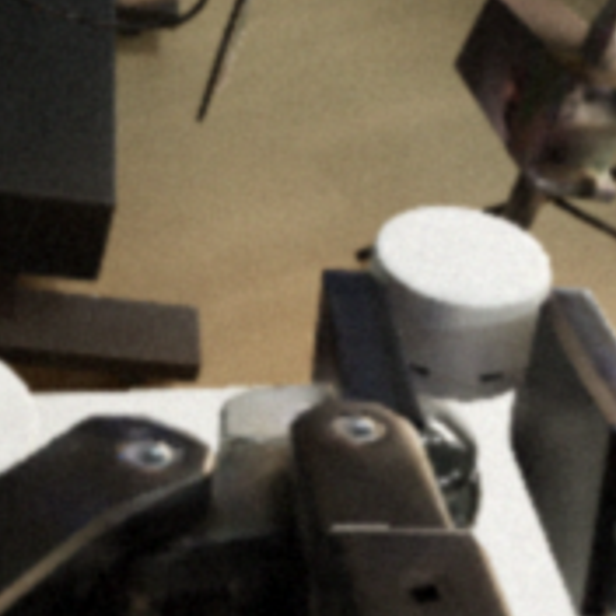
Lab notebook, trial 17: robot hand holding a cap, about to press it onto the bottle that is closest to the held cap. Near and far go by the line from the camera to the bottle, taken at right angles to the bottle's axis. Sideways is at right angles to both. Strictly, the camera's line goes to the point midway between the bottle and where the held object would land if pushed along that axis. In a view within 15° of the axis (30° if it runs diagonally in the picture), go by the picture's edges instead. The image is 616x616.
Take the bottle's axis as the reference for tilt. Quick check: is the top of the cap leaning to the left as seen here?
Yes.
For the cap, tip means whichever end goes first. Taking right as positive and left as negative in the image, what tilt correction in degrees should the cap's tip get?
-12°
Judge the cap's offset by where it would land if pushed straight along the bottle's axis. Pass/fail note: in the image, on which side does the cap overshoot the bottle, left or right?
Left
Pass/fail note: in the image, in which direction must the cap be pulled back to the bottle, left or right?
Right
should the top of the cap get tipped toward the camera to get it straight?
yes
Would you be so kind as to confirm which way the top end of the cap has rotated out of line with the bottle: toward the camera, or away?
Away
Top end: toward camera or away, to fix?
toward
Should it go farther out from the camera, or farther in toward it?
Farther out from the camera, 7 mm.
